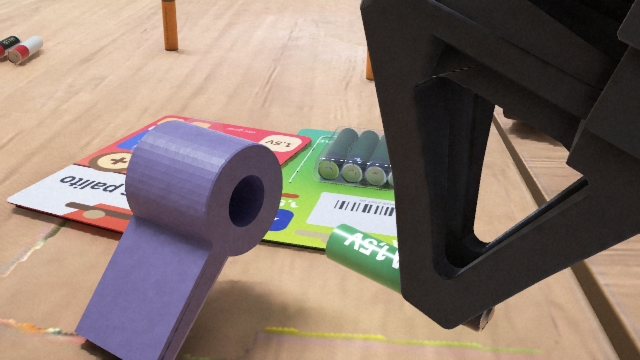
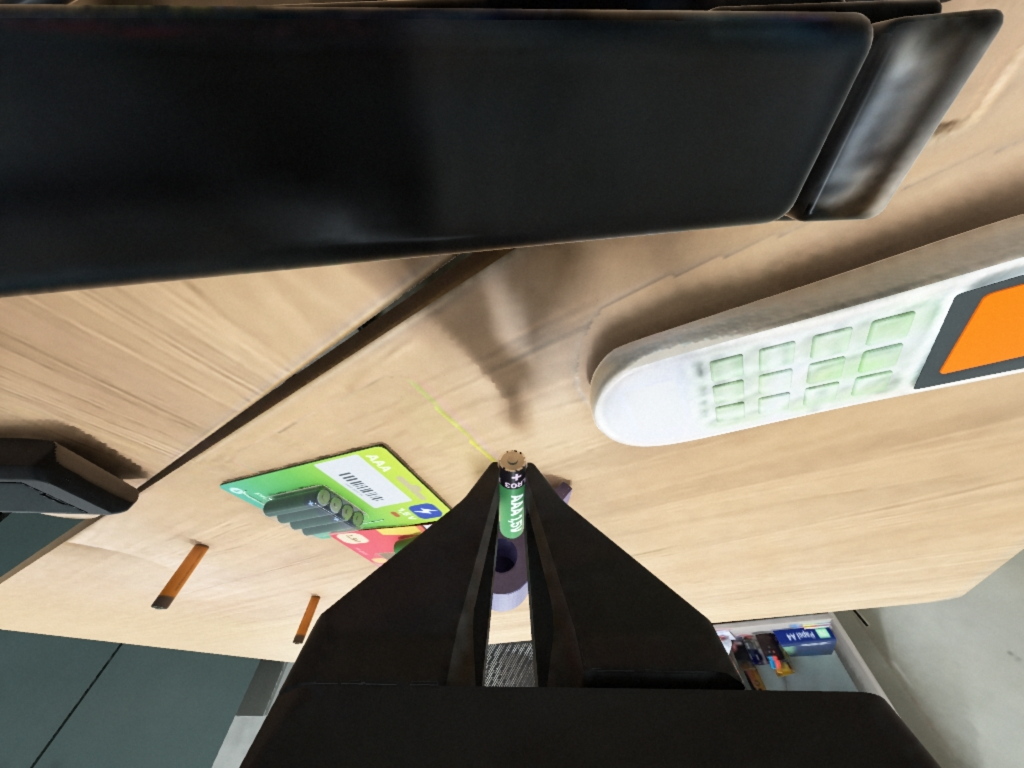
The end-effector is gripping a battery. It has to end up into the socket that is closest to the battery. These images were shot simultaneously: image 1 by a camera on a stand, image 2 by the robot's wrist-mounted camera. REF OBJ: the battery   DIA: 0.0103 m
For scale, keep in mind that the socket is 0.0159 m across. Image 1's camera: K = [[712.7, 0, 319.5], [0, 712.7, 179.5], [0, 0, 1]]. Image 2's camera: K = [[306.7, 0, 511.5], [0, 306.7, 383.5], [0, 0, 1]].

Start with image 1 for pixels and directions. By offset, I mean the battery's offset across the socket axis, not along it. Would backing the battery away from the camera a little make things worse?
No
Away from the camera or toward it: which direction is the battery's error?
Toward the camera.
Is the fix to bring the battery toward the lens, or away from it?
Away from the lens, 4.1 mm.
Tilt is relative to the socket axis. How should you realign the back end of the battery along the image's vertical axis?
Tilt it up
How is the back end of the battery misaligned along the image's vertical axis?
Tilted down
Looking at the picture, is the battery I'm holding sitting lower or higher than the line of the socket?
lower
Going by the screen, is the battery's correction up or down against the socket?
The correction is up on the screen.
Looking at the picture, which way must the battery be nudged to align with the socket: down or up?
Up
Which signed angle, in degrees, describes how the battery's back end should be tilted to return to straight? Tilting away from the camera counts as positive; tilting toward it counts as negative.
-4°
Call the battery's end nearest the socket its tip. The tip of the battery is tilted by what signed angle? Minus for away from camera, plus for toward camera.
+4°
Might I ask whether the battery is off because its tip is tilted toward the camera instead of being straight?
Yes
